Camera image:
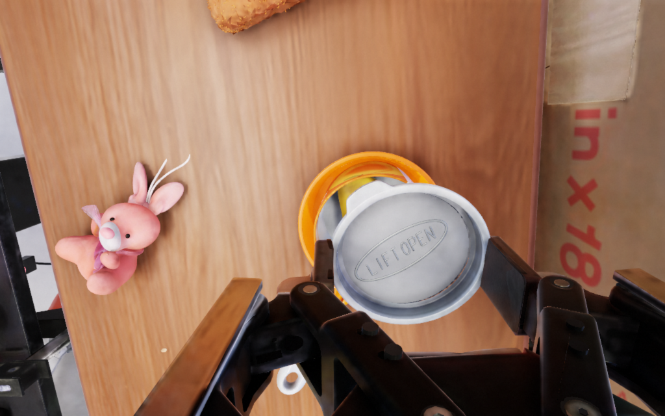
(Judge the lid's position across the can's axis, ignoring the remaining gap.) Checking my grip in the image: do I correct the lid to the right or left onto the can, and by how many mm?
Left, 11.9 mm
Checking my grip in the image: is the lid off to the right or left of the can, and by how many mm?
Right, 11.9 mm
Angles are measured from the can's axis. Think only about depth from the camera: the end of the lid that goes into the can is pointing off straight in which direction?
Toward the camera
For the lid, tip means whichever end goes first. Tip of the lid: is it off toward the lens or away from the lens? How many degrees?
Toward the lens, 10.7°
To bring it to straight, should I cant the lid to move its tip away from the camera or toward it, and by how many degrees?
Tip away from the camera, 10.7°
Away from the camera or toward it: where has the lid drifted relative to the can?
Toward it
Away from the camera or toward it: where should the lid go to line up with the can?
Away from it
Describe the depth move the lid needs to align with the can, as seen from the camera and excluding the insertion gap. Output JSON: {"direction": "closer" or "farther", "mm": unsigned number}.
{"direction": "farther", "mm": 1.3}
